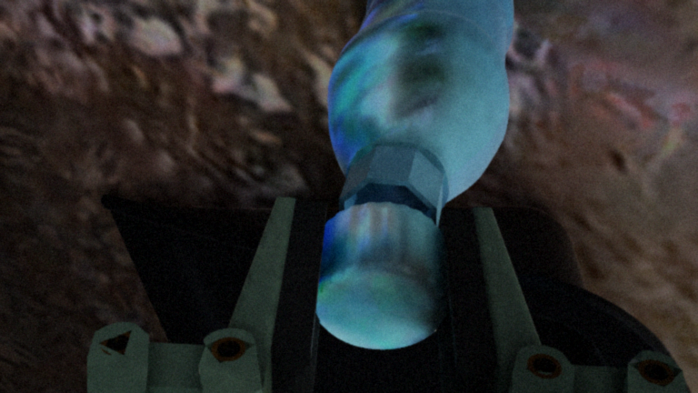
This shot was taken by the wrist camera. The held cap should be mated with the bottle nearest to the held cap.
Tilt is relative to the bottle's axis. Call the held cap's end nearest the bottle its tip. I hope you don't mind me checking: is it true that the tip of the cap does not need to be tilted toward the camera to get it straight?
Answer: Yes

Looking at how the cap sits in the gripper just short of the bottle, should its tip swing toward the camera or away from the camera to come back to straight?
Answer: Its tip should swing 7.4° away from the camera.

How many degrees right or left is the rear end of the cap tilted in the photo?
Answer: 10.2° right.

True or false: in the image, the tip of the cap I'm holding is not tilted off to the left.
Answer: False

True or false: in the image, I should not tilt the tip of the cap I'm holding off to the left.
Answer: True

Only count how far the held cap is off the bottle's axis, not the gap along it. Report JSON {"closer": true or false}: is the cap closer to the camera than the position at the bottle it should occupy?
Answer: {"closer": false}

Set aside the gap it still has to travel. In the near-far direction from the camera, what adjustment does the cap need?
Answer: Move it nearer the camera.
